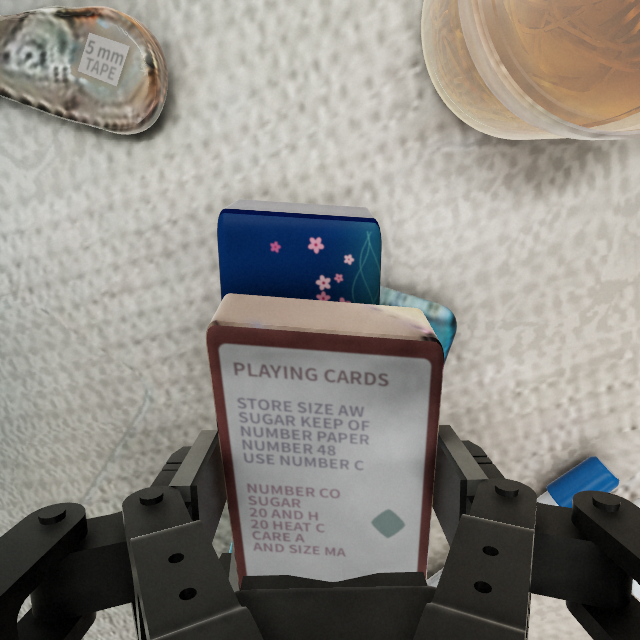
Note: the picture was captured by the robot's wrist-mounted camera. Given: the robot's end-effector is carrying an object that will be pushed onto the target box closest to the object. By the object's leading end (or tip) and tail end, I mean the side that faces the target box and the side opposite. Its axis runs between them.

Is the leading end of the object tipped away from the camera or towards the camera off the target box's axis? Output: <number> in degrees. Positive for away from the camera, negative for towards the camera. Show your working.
Leading end at [325, 463]
20 mm back along its center line: [326, 506]
If it were straight, that would be at [325, 504]
The difference has a component of 2.0 px away from the camera
At about 2.74 px/mm, that's 2.0 / 2.74 = 0.7 mm
Its tail end leans asin(0.7 / 20) = 2° that way, so its leading end points towards the camera
Answer: -2
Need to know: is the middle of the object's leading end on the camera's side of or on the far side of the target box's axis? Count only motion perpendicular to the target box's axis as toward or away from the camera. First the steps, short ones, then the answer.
Leading end at [325, 463], target box at [301, 450]
Gap along the axis ≈ 14.1 mm
Pushed straight on, it lands at [325, 439]
Its miss has a component of 11.7 px towards the camera
Scale that way ≈ 2.35 px/mm
Offset = 11.7 / 2.35 = 5.0 mm
Answer: Camera's side
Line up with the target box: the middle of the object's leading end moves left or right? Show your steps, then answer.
Leading end at [325, 463], target box at [301, 450]
Gap along the axis ≈ 14.1 mm
Pushed straight on, it lands at [325, 439]
Its miss has a component of 23.4 px right
Scale that way ≈ 2.73 px/mm
Offset = 23.4 / 2.73 = 8.6 mm
Answer: Left
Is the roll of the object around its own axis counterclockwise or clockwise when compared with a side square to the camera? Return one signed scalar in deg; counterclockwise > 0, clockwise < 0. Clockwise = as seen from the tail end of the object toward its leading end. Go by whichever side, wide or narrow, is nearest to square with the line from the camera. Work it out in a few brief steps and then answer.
Across its leading end, its midline runs from [234, 464] to [416, 462]
Square to the camera, that would run from [234, 465] to [416, 460]
So it's rolled about 1° clockwise
Answer: -1
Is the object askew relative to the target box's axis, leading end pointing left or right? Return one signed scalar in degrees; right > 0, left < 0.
-1
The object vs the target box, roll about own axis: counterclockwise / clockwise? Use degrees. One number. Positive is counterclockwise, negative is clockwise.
1
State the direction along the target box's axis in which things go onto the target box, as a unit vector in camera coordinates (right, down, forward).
[0.02, -0.33, 0.94]
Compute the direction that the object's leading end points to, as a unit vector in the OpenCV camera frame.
[-0.01, -0.37, 0.93]
